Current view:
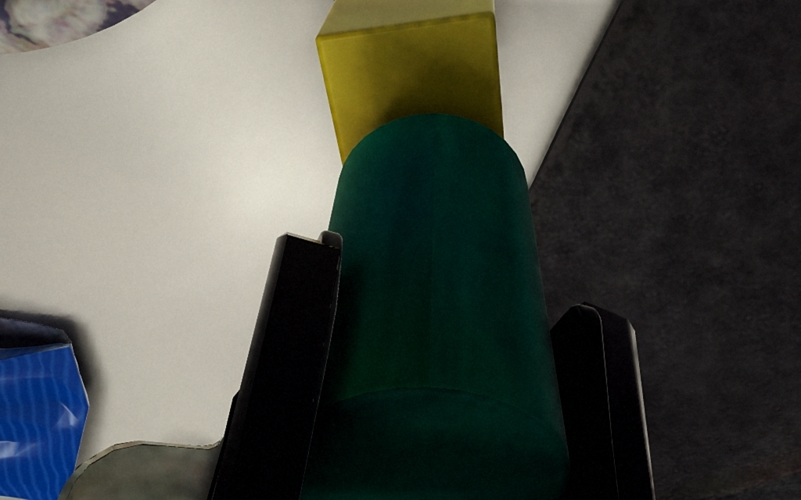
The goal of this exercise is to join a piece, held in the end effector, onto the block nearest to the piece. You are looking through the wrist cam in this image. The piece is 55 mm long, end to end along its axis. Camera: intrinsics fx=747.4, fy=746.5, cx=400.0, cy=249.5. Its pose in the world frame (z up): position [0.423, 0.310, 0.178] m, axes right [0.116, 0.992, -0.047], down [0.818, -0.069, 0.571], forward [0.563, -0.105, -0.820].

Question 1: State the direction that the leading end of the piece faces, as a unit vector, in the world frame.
[-0.08, 0.00, -1.00]
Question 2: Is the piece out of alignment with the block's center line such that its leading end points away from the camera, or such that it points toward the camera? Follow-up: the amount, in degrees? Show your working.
If it were straight, the piece would be seen about 30° from end-on
It's seen about 35° from end-on
Its tail end leans 35 - 30 = 5° away from the camera, so its leading end points toward the camera
=> 5 deg toward
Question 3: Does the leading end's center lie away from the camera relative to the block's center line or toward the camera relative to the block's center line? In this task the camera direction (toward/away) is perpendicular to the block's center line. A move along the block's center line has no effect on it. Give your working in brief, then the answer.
Leading end at (431, 192), block at (414, 107)
Gap along the axis ≈ 13.6 mm
Pushed straight on, it lands at (432, 154)
Its miss has a component of 45.7 px away from the camera
Scale that way ≈ 5.19 px/mm
Offset = 45.7 / 5.19 = 8.8 mm
=> Away
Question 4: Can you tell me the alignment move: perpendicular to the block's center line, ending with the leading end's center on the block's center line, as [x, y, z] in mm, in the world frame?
[-9.2, -2.3, 0.0]
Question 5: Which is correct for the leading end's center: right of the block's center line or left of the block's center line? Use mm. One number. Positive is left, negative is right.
-3.6
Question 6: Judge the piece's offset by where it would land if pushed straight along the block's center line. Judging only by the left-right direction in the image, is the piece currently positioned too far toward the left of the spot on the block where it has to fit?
No
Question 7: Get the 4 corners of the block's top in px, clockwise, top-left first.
(313, 33), (495, 12), (505, 174), (344, 189)
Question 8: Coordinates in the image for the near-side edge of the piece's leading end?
(437, 109)
